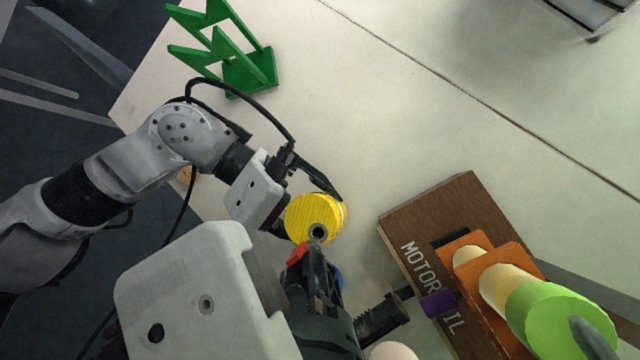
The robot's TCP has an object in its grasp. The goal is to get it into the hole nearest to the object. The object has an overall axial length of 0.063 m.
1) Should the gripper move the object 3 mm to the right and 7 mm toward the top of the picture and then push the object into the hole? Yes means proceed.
No. Swing the object's tail end 7° to the left and 10° toward the top of the picture, pivoting on its leading end. Then make that move, and push it straight in.

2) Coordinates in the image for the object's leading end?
[314, 240]

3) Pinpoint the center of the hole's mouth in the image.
[317, 233]

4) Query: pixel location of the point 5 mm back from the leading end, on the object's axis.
[313, 242]

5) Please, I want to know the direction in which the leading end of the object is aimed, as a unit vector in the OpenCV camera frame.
[0.12, -0.12, 0.99]

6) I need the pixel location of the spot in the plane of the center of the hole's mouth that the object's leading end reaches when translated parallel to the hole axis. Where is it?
[315, 240]
